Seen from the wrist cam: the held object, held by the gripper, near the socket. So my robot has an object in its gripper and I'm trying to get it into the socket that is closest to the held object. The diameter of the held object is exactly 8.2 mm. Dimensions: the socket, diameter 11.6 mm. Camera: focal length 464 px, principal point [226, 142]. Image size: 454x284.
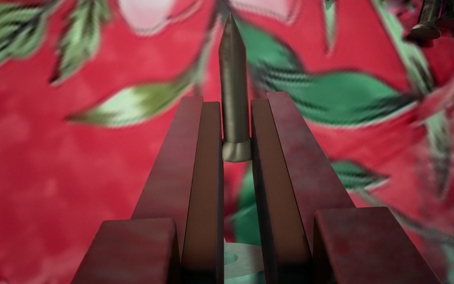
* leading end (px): [237, 152]
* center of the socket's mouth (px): [206, 259]
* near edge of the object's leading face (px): [239, 162]
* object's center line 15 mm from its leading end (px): [233, 70]
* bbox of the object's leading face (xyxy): [214, 142, 260, 162]
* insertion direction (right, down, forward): [0.05, 1.00, 0.01]
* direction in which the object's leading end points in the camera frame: [0.06, 0.90, 0.42]
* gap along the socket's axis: 18.8 mm
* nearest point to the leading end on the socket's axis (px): [201, 153]
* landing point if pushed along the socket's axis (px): [242, 257]
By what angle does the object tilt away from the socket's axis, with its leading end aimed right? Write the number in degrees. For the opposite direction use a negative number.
+1
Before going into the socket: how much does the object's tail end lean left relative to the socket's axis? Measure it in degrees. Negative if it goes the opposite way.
+1
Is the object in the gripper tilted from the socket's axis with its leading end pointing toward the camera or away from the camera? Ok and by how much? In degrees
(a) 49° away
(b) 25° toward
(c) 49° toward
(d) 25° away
d
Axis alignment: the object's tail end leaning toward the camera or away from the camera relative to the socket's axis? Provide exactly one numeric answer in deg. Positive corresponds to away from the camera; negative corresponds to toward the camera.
-25
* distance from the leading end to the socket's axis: 6.5 mm
